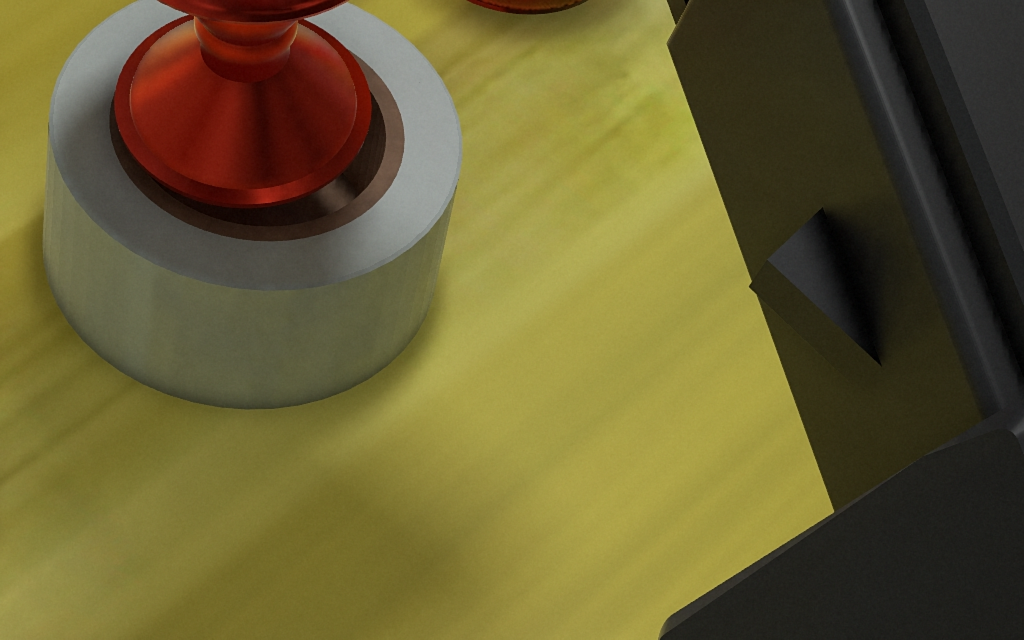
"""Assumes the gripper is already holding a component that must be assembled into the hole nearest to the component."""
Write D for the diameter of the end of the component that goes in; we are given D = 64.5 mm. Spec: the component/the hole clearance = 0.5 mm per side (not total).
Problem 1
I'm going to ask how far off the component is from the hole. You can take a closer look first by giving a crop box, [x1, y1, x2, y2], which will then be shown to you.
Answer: [30, 0, 560, 530]
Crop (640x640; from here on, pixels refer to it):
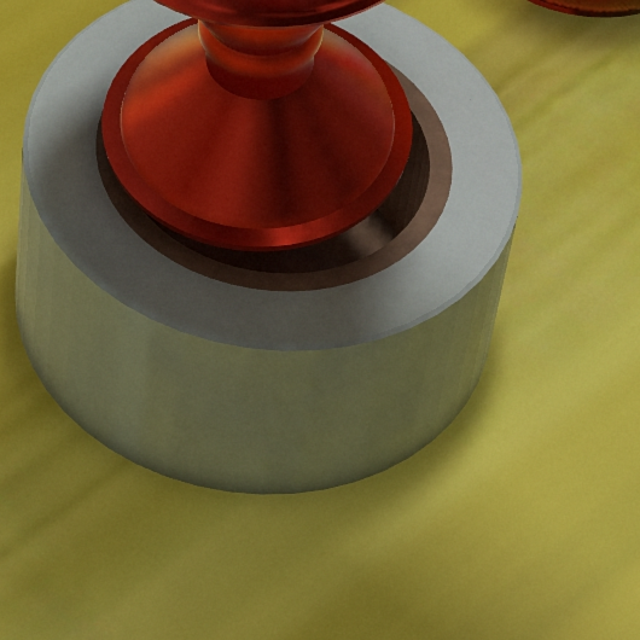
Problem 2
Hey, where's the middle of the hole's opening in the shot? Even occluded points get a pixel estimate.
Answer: x=275, y=153
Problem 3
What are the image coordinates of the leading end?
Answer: x=257, y=130
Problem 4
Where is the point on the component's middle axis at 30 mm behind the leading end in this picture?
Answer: x=260, y=35
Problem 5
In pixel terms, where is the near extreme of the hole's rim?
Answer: x=260, y=271
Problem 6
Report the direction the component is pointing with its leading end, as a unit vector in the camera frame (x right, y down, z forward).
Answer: [-0.09, 0.58, 0.81]
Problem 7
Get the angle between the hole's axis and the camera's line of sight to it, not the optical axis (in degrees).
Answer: 42°
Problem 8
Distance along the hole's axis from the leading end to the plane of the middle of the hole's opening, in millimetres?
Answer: 5.6 mm
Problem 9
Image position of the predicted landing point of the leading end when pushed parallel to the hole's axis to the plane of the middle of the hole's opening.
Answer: x=255, y=148
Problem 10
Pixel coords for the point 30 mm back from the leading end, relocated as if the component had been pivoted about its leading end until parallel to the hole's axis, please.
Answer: x=270, y=31
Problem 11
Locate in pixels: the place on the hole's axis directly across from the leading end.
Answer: x=277, y=135
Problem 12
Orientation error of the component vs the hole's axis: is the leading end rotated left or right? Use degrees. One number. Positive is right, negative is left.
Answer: 3
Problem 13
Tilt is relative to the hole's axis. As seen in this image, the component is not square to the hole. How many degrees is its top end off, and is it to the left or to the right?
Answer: 3 degrees, to the left
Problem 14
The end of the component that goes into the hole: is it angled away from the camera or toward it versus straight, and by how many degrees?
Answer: Away from the camera, 3°
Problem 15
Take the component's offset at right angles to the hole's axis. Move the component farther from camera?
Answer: No
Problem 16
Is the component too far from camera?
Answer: Yes
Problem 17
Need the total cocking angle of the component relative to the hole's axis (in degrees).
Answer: 5°
